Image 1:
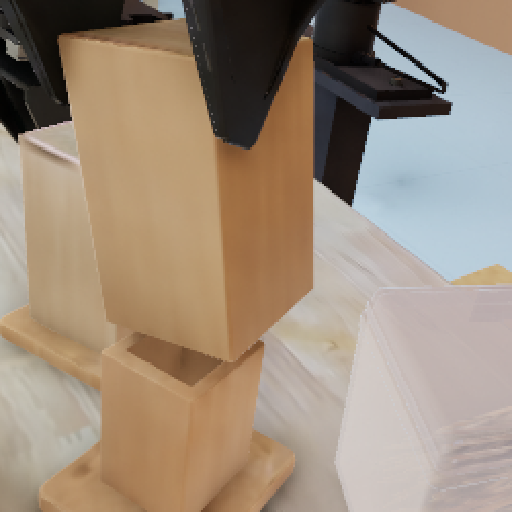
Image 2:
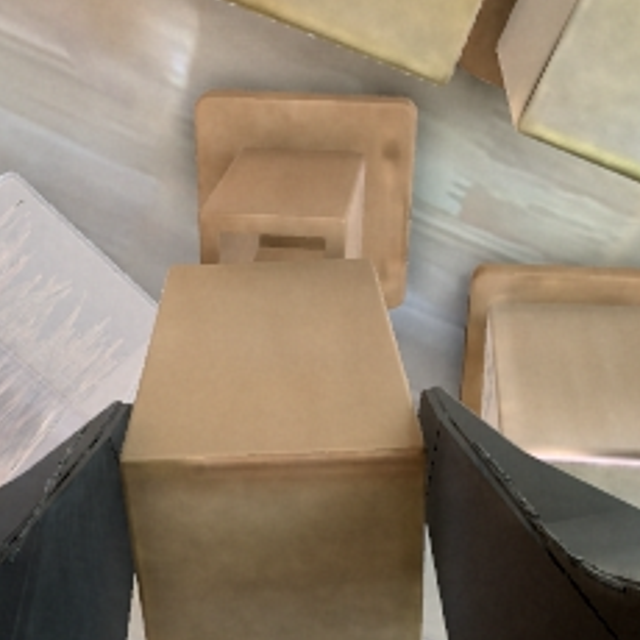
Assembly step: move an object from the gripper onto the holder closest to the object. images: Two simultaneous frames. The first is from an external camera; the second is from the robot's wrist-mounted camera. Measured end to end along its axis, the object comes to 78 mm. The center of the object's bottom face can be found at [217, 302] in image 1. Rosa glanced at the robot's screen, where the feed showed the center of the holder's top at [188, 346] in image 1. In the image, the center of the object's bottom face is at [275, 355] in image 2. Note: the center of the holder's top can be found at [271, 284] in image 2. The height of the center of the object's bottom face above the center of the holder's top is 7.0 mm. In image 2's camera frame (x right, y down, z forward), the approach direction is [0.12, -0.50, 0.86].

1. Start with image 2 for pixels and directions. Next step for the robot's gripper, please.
Swing the object's tail end 8.2° left and 4.8° farther from the camera, pivoting on its leading end. Roll it 2.7° clockwise, as seen from its tail end. Move the object 6.0 mm left and 12.1 mm closer to the camera. Then guide it straight on.

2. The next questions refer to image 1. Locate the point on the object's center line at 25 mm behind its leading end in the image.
[211, 228]

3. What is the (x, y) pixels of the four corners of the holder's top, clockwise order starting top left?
[98, 351], [183, 299], [268, 342], [193, 404]

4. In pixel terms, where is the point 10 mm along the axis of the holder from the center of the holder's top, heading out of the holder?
[190, 318]

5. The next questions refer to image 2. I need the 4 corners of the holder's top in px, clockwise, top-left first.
[196, 210], [348, 218], [343, 354], [202, 344]

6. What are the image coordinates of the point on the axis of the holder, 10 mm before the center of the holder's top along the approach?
[264, 302]

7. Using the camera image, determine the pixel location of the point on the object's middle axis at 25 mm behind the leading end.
[277, 409]

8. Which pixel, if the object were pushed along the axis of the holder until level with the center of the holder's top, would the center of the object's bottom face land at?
[280, 341]

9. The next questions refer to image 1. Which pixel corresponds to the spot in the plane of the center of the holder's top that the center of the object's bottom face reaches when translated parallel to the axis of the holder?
[215, 321]

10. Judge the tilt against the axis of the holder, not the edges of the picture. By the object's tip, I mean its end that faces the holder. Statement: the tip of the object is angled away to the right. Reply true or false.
true
